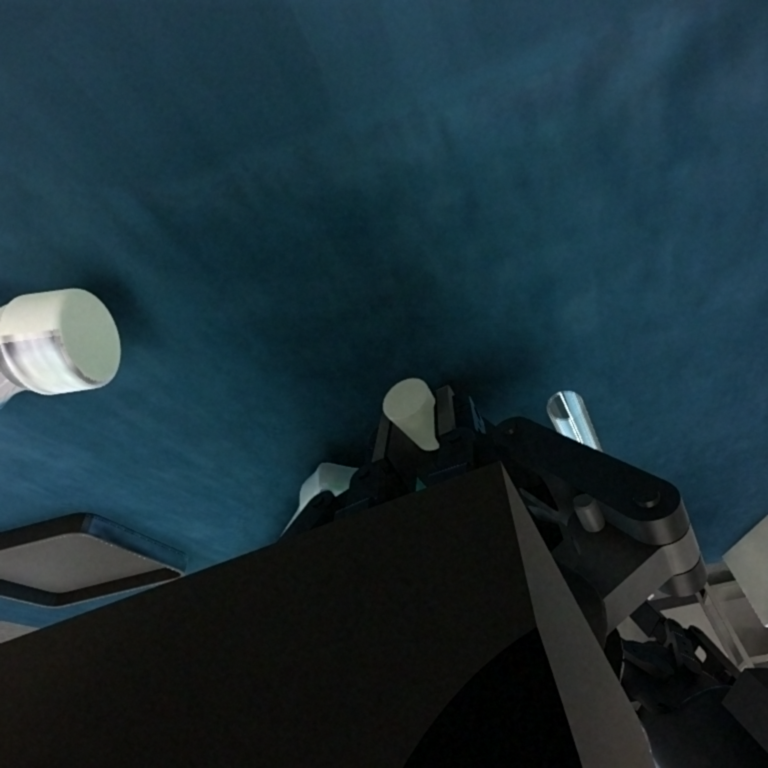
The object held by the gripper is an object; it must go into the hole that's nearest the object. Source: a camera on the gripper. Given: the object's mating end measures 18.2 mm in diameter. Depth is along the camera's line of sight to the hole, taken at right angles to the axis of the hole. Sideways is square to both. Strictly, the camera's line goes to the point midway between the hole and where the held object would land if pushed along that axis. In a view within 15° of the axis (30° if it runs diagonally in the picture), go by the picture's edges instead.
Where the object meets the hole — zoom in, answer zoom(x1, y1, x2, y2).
zoom(390, 380, 510, 500)
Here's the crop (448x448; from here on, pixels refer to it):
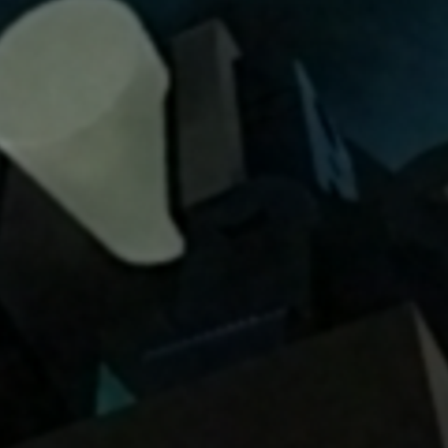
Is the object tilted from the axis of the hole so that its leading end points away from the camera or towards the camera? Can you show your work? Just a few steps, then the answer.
If it were straight, the object would be seen about 38° from end-on
It's seen about 42° from end-on
Its tail end leans 42 - 38 = 4° away from the camera, so its leading end points towards the camera
Final answer: Towards
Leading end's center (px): (163, 205)
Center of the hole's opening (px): (228, 265)
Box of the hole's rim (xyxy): [148, 188, 311, 346]
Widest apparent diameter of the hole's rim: 174 px
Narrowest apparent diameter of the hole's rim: 144 px
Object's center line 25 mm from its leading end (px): (64, 78)
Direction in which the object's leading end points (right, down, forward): [0.49, 0.61, 0.63]
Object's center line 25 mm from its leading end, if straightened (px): (62, 94)
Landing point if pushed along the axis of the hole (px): (222, 269)
